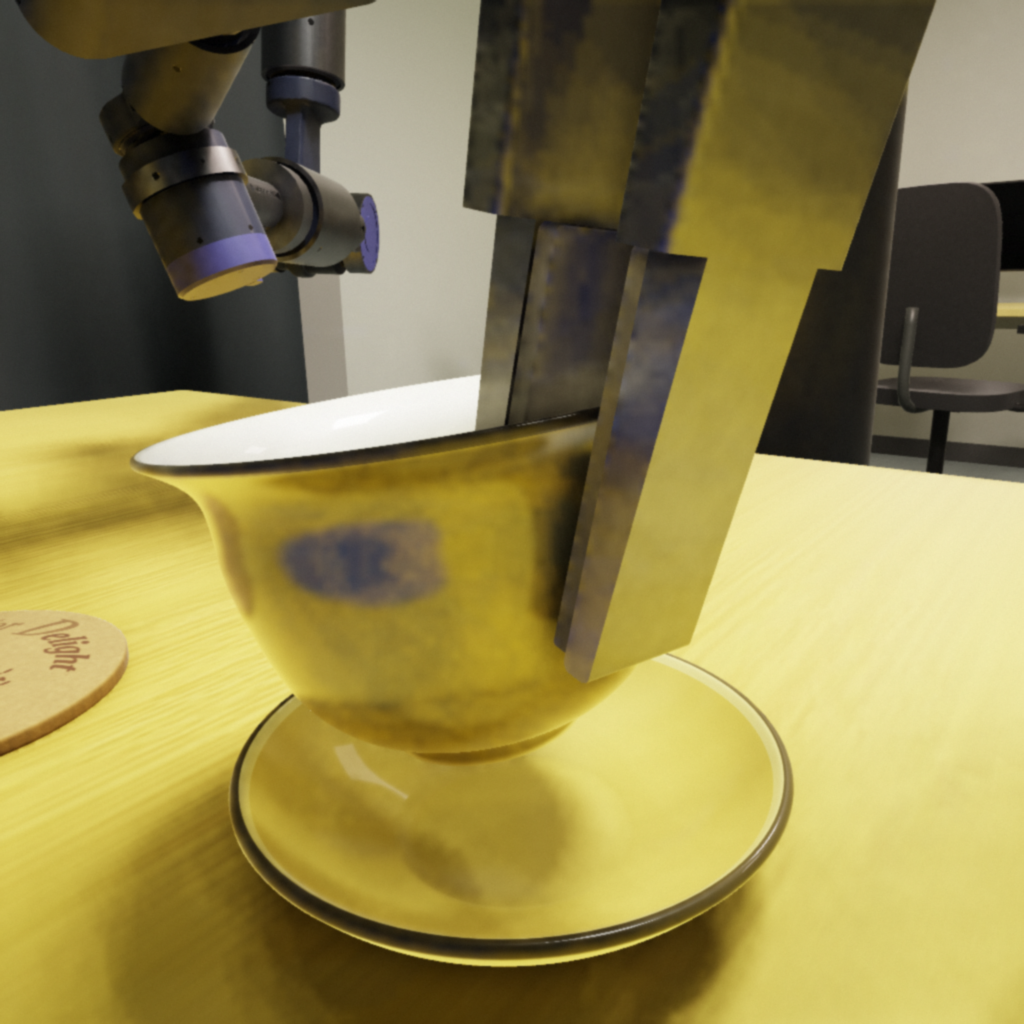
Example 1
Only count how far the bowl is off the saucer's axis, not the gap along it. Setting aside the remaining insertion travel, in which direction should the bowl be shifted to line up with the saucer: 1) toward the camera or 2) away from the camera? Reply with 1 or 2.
1
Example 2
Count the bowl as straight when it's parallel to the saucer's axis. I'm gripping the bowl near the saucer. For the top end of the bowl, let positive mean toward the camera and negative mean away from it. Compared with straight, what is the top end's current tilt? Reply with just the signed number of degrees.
-2
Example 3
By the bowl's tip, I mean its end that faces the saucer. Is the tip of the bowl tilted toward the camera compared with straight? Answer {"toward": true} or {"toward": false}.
{"toward": true}
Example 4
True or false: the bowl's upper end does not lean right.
true
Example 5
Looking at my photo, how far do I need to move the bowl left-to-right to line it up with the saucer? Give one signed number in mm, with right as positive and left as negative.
+4 mm
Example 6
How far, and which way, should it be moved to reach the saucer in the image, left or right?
4 mm right
